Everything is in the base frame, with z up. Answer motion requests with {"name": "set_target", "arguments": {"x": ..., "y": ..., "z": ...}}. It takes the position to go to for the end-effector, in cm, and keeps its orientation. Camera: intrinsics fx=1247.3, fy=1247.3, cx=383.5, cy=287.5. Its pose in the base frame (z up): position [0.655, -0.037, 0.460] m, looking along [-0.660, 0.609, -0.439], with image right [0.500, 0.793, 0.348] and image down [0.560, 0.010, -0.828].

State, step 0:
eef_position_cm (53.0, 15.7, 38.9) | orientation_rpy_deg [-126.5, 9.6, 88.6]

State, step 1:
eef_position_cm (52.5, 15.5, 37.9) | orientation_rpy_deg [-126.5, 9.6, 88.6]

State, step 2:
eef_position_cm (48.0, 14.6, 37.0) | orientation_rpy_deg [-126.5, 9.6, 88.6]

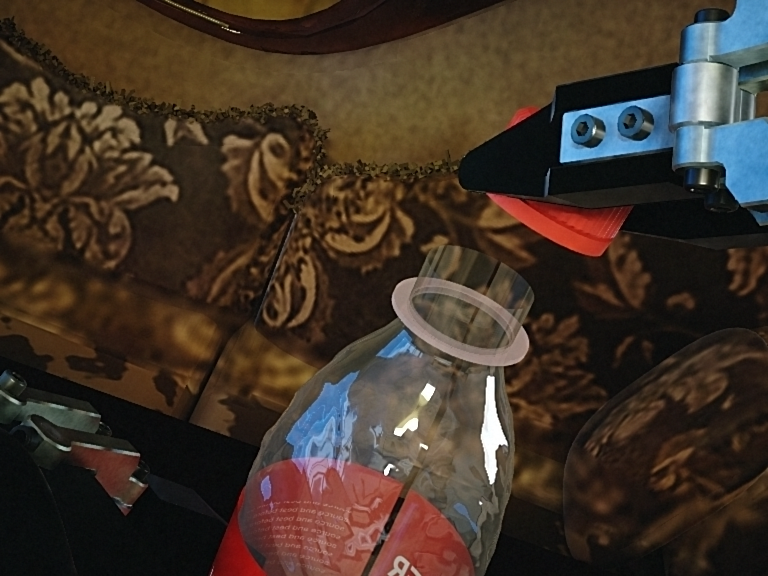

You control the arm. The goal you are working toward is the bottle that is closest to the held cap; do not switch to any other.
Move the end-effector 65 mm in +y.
{"name": "set_target", "arguments": {"x": 48.0, "y": 21.1, "z": 37.0}}
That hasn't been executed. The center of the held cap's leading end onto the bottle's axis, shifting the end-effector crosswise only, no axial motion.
{"name": "set_target", "arguments": {"x": 47.3, "y": 14.5, "z": 37.0}}
